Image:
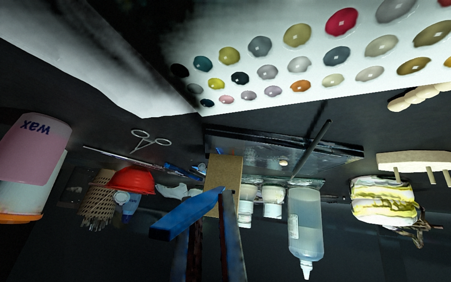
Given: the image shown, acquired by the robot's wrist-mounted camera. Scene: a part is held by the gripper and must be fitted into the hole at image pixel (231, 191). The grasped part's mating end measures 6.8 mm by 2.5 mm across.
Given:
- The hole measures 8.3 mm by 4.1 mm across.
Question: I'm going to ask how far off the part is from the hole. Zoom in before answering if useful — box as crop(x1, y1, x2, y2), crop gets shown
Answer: crop(160, 140, 260, 240)
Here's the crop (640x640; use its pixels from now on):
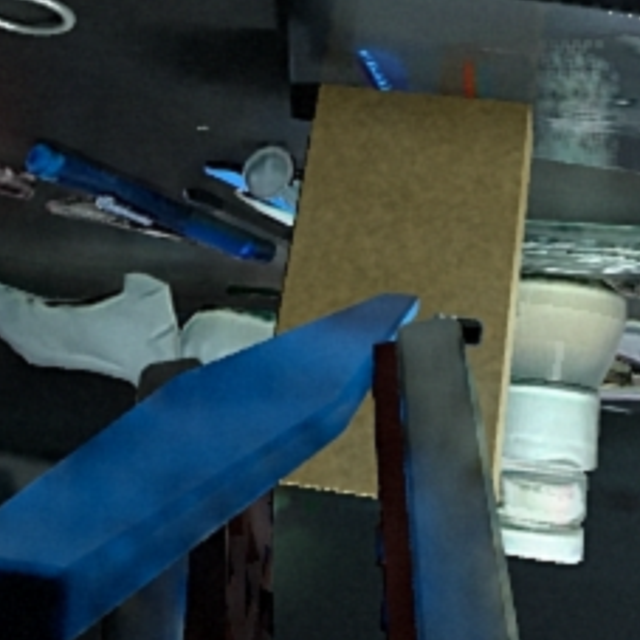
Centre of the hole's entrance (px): (455, 329)
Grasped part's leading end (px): (399, 301)
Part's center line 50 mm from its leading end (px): (354, 333)
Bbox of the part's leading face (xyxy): [380, 293, 419, 310]
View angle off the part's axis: 7°
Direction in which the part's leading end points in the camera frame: [0.08, 0.20, 0.98]
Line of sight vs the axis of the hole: 8°
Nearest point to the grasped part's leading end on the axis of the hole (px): (449, 320)
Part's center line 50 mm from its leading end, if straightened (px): (345, 237)
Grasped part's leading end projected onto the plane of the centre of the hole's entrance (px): (408, 312)
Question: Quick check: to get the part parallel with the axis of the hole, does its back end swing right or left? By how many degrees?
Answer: Left, 1°
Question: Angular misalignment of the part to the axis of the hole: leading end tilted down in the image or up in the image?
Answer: Up
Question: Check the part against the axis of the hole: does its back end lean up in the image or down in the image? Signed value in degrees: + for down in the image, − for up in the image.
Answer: 12
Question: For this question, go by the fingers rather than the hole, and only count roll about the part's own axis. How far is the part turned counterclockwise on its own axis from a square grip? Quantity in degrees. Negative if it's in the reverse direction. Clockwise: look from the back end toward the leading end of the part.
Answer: -11
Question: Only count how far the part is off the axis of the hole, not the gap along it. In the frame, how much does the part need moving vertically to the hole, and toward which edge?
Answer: 3 mm, toward the bottom edge
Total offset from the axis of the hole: 8 mm
